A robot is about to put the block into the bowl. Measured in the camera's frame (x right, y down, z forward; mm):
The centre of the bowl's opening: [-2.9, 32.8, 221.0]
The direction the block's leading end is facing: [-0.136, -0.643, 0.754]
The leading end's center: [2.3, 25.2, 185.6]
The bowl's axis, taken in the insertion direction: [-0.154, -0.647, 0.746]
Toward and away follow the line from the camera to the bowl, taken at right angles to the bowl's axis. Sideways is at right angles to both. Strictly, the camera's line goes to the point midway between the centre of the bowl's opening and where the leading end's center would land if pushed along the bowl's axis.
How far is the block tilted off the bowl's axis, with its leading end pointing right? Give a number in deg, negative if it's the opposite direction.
1

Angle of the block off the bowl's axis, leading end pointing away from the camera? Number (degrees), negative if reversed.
1

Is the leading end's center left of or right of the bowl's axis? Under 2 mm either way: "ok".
Right

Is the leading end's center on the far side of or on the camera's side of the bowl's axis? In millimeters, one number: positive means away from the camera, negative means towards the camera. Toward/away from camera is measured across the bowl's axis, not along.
-28
